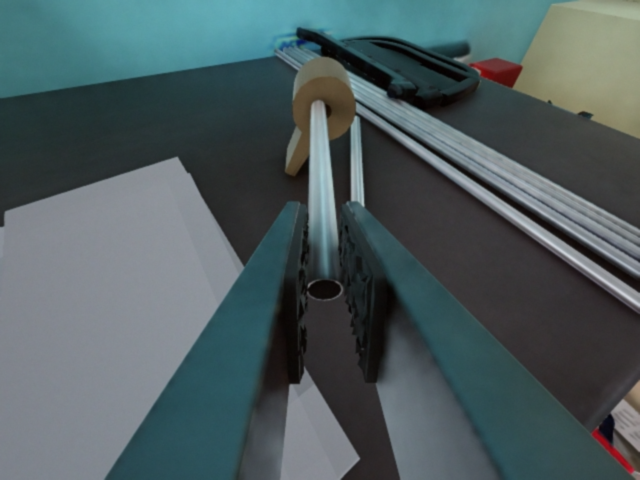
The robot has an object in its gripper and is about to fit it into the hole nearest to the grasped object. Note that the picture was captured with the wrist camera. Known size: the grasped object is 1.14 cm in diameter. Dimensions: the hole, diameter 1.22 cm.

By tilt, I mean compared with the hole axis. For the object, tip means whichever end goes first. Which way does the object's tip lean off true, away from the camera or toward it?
Away

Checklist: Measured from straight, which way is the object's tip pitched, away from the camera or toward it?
The tip is pitched 6.6° away from the camera.

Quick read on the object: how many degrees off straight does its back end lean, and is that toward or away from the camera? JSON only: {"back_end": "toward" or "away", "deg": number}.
{"back_end": "toward", "deg": 6.6}

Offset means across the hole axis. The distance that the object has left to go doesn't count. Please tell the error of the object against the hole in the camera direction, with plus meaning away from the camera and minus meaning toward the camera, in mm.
-5 mm

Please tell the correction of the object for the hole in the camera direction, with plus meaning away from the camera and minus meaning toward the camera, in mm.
+5 mm

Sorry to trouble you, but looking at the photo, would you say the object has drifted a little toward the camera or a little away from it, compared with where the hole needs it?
toward

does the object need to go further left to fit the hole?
no

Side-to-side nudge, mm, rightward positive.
5 mm

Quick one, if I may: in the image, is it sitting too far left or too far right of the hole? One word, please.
left
